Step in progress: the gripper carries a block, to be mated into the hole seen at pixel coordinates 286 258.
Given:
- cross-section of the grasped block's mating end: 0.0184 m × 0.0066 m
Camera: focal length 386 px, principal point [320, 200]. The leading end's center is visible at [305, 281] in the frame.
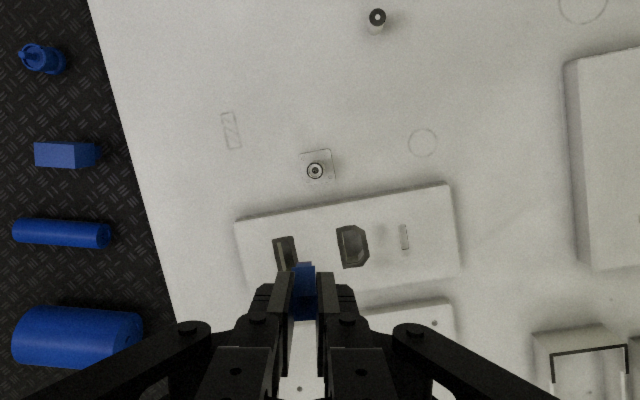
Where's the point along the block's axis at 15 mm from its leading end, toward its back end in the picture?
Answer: [305, 296]
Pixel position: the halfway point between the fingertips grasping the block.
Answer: [305, 302]
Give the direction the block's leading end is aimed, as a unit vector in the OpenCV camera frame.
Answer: [-0.02, -0.17, 0.98]
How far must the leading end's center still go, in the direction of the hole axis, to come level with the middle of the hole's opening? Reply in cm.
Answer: 4.2 cm
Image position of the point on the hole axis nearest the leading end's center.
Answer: [272, 290]
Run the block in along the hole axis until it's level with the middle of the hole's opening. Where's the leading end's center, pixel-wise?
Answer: [313, 251]
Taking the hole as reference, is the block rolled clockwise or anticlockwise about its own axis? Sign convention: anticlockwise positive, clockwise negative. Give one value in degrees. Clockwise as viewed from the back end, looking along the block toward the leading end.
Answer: -6
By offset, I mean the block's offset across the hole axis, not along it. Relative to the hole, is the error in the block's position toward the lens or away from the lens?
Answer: Toward the lens
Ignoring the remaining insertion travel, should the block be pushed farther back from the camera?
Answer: Yes.
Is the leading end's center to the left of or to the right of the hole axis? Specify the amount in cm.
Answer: 1.3 cm right
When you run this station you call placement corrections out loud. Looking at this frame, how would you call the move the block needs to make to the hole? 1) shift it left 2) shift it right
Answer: 1
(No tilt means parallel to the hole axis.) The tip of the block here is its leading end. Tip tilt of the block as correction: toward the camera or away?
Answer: As correction, the tip should be tilted 2° toward the camera.
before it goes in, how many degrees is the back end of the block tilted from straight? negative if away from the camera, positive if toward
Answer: +2°
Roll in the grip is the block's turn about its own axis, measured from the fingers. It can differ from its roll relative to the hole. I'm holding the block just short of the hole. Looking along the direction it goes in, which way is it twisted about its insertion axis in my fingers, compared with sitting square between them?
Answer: Counterclockwise
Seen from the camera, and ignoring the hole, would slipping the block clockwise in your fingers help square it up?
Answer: Yes
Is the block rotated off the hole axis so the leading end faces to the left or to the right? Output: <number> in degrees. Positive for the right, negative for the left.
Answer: -4
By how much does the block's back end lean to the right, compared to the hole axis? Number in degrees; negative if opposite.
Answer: +4
